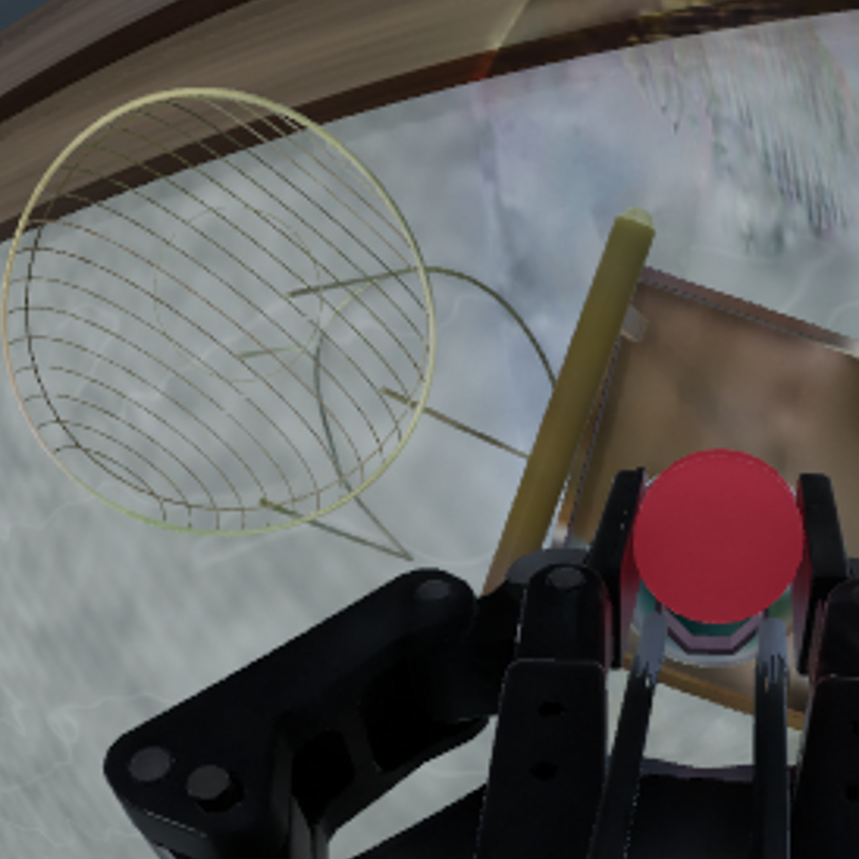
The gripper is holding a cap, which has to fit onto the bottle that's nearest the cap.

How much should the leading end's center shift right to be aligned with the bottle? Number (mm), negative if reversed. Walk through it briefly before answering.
Leading end at (718, 530), bottle at (713, 600)
Gap along the axis ≈ 7.6 mm
Pushed straight on, it lands at (719, 526)
Its miss has a component of 5.8 px right
Scale that way ≈ 4.75 px/mm
Offset = 5.8 / 4.75 = 1.2 mm
Final answer: -1.2

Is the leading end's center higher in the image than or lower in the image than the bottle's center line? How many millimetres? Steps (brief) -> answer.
Leading end at (718, 530), bottle at (713, 600)
Gap along the axis ≈ 7.6 mm
Pushed straight on, it lands at (719, 526)
Its miss has a component of 74.1 px up in the image
Scale that way ≈ 4.63 px/mm
Offset = 74.1 / 4.63 = 16.0 mm
Final answer: Higher, 16.0 mm

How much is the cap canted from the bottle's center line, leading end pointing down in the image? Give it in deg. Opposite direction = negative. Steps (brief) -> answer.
Leading end at (718, 530)
20 mm back along its center line: (718, 541)
If it were straight, that would be at (717, 541)
The difference has a component of 0.7 px up in the image
At about 5.67 px/mm, that's 0.7 / 5.67 = 0.1 mm
Its tail end leans asin(0.1 / 20) = 0° that way
Final answer: 0

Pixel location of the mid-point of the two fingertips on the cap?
(719, 513)
